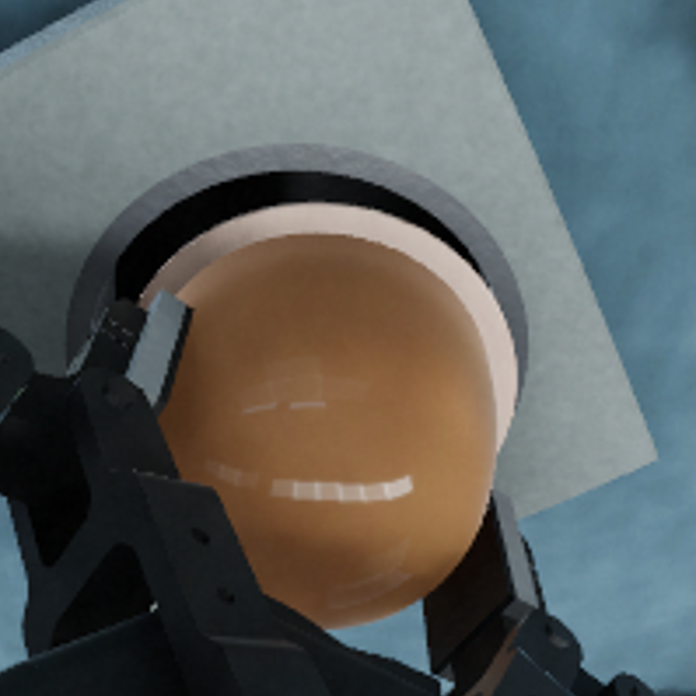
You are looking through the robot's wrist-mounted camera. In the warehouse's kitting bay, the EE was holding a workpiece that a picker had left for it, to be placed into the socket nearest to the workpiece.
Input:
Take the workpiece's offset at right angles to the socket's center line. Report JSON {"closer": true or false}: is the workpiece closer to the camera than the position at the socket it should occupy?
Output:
{"closer": false}
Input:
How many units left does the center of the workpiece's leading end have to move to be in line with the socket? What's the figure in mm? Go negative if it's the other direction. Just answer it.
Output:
4.2
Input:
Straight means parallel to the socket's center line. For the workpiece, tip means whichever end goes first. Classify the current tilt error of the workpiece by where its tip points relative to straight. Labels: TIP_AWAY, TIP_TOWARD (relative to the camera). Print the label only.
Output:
TIP_AWAY
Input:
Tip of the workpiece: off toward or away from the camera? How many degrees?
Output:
Away, 3°
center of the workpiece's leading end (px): (317, 390)
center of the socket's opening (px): (296, 366)
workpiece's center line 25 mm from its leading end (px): (316, 457)
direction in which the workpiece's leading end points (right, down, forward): [-0.04, -0.36, 0.93]
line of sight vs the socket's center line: 31 deg
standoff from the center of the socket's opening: 4.2 mm
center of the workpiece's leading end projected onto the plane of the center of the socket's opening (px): (317, 379)
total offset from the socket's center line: 5.2 mm
